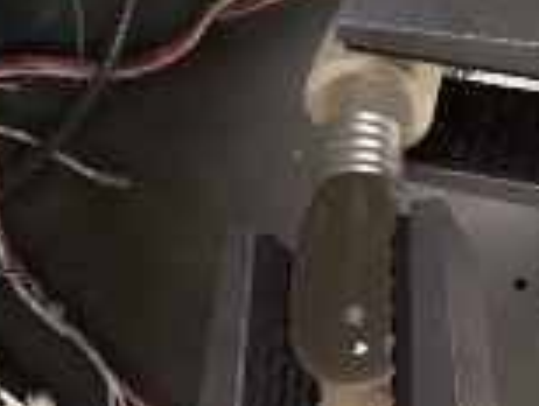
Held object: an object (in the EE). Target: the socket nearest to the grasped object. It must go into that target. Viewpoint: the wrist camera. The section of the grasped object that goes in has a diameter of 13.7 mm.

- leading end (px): (361, 110)
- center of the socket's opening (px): (366, 109)
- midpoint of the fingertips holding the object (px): (356, 265)
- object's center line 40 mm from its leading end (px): (351, 345)
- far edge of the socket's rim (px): (356, 139)
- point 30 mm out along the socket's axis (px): (320, 255)
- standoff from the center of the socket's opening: 2 mm
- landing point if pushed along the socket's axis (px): (364, 100)
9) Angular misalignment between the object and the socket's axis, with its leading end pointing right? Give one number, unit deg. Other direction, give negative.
-12
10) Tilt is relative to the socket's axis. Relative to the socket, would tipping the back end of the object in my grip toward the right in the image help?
No
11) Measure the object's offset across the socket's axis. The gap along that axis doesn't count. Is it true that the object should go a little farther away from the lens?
Yes
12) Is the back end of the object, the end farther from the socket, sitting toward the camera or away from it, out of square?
Away from it
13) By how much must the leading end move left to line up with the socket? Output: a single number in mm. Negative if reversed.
-1
